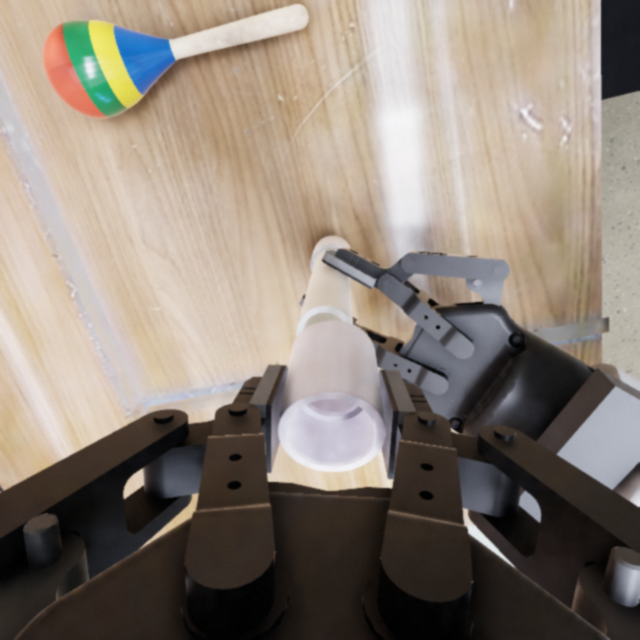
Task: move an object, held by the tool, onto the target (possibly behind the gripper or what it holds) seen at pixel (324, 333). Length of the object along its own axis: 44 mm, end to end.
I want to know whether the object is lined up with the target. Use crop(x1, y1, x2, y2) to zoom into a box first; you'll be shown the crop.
crop(220, 220, 460, 460)
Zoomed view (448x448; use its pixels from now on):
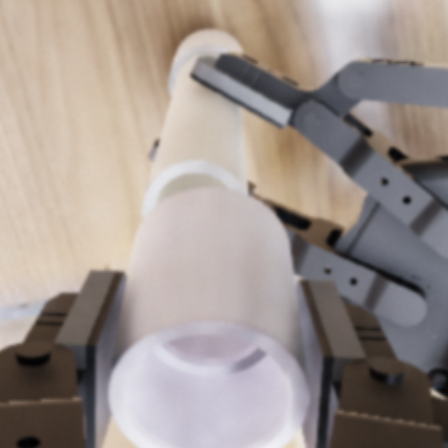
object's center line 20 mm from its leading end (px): [210, 312]
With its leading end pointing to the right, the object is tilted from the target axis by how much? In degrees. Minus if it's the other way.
-1.0
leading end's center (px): [211, 254]
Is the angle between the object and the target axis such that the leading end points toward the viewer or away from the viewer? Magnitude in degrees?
8.9° toward
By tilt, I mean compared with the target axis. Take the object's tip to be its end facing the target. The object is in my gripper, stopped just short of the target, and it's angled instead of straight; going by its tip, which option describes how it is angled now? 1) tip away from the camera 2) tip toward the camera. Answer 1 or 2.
2
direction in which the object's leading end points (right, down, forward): [0.04, -0.49, 0.87]
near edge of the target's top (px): [199, 161]
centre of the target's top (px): [195, 212]
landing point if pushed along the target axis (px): [213, 206]
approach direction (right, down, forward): [0.05, -0.34, 0.94]
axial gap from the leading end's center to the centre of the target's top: 28 mm
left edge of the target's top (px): [141, 208]
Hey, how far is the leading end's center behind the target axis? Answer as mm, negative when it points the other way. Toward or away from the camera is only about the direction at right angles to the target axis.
-2
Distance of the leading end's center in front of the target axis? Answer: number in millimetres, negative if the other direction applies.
2
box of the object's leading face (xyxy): [133, 186, 290, 316]
